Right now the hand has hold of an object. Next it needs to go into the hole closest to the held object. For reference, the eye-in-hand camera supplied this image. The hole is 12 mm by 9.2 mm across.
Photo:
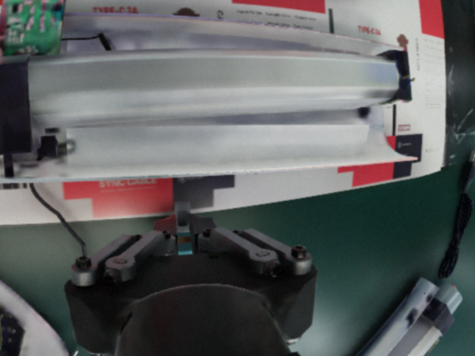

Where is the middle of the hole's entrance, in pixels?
(182, 240)
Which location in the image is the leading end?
(182, 230)
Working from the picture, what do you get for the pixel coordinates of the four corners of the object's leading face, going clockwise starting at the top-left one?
(174, 229), (189, 228), (190, 232), (175, 233)
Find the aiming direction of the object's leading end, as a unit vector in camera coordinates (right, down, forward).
[0.03, 1.00, 0.07]
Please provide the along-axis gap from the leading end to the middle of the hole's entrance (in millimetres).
7.7 mm
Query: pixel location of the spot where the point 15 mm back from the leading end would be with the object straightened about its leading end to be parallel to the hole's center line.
(181, 210)
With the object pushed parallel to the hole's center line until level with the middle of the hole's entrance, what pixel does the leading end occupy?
(182, 241)
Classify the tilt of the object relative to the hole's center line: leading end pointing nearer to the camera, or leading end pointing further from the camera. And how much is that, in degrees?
nearer, 4.4°
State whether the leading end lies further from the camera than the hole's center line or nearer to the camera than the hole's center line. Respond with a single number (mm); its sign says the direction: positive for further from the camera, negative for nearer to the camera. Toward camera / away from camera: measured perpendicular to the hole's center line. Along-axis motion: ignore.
-1.9
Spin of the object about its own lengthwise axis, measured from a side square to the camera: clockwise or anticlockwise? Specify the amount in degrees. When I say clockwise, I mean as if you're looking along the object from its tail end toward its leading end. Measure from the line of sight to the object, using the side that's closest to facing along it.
Can't tell exactly from this view: somewhere between 12.0° clockwise and 18.0° anticlockwise. I'd look again from closer, or from another side.
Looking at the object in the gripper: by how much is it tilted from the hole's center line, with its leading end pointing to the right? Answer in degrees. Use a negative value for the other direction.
0.2
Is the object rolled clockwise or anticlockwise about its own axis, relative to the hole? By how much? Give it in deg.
Hard to tell from this view: somewhere between 31.0° clockwise and 1.0° clockwise. A closer look or another angle would help.
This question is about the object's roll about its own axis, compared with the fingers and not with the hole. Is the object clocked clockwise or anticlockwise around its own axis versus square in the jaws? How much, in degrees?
Unclear from this view: somewhere between 13.0° clockwise and 18.0° anticlockwise. I'd look again from closer, or from another side.
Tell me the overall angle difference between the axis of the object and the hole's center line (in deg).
4.4°
